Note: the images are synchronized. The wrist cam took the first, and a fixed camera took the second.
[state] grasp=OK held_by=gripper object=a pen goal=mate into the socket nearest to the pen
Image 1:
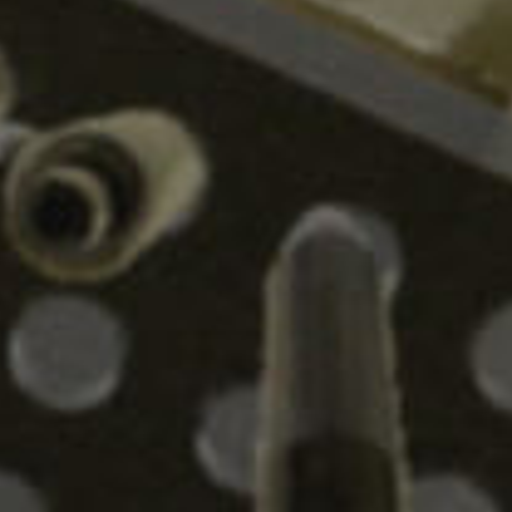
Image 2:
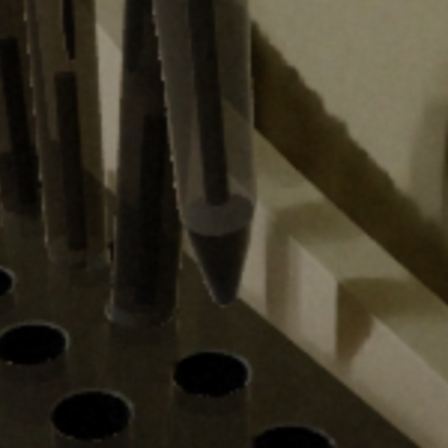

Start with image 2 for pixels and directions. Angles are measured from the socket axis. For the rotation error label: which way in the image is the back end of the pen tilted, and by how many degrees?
Left, 6°
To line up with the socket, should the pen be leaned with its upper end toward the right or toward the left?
Its upper end should be leaned toward the right.
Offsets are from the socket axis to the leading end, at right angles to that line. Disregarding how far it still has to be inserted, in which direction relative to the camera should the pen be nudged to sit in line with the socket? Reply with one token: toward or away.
toward
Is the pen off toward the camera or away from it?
away
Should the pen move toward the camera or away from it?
toward
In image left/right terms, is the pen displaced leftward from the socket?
No
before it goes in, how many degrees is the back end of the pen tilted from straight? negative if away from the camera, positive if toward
+9°
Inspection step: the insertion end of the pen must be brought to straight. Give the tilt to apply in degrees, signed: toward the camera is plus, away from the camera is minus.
9°
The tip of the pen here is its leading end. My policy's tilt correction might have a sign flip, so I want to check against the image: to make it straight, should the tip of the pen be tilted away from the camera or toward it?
The tip should be tilted toward the camera.
